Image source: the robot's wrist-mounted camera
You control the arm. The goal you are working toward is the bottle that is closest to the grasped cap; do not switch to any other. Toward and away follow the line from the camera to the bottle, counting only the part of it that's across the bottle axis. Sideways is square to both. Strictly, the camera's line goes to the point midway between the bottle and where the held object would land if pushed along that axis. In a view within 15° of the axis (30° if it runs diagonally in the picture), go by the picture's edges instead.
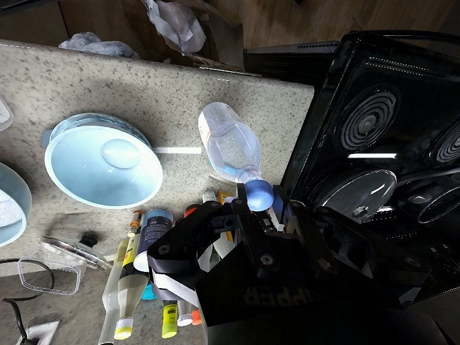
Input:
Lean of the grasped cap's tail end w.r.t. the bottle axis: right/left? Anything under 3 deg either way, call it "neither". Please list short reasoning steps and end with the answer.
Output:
Leading end at [256, 191]
10 mm back along its center line: [257, 197]
If it were straight, that would be at [260, 197]
The difference has a component of 2.4 px left
At about 1.0 px/mm, that's 2.4 / 1.0 = 2.4 mm
Its tail end leans asin(2.4 / 10) = 14° that way, so its leading end points right
Answer: Left
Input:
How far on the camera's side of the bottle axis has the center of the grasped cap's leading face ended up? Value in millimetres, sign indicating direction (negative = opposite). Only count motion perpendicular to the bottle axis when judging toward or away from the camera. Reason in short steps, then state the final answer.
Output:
Leading end at [256, 191], bottle at [252, 185]
Gap along the axis ≈ 12.6 mm
Pushed straight on, it lands at [252, 183]
Its miss has a component of 2.0 px closer to the camera
Scale that way ≈ 0.64 px/mm
Offset = 2.0 / 0.64 = 3.1 mm
Answer: 3.1
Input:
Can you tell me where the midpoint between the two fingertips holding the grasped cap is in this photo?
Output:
[257, 192]
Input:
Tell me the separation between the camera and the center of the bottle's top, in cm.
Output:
19.1 cm
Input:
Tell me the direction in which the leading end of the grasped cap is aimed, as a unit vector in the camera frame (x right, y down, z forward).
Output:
[0.02, -0.60, 0.80]
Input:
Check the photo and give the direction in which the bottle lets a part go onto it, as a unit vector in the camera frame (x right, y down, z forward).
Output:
[-0.24, -0.56, 0.80]
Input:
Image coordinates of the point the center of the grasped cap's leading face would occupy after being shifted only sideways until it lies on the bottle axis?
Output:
[257, 193]
